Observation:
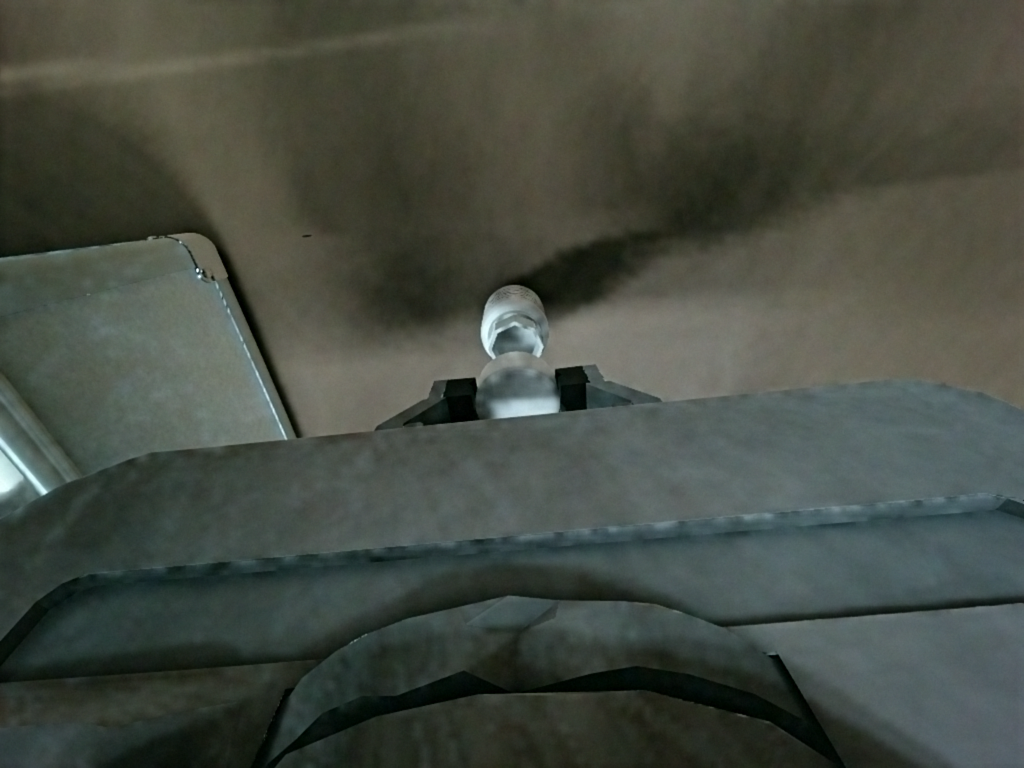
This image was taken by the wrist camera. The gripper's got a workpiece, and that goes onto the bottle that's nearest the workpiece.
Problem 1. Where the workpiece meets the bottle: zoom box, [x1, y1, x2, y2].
[460, 300, 620, 460]
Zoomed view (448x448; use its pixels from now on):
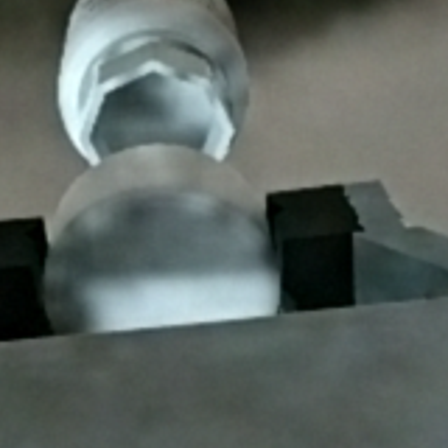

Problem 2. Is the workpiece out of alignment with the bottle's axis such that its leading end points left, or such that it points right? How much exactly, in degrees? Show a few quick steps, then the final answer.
Leading end at (160, 245)
10 mm back along its center line: (161, 281)
If it were straight, that would be at (161, 282)
The difference has a component of 0.8 px left
At about 7.91 px/mm, that's 0.8 / 7.91 = 0.1 mm
Its rear end leans asin(0.1 / 10) = 1° that way, so its leading end points right
Answer: right, 1 deg

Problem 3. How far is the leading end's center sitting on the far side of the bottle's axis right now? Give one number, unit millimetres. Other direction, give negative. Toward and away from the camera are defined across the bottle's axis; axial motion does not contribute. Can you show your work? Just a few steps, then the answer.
Leading end at (160, 245), bottle at (155, 135)
Gap along the axis ≈ 29.8 mm
Pushed straight on, it lands at (156, 159)
Its miss has a component of 23.7 px farther from the camera
Scale that way ≈ 5.86 px/mm
Offset = 23.7 / 5.86 = 4.0 mm
Answer: 4.0

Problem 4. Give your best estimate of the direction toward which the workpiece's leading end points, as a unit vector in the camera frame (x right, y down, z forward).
[0.00, -0.44, 0.90]
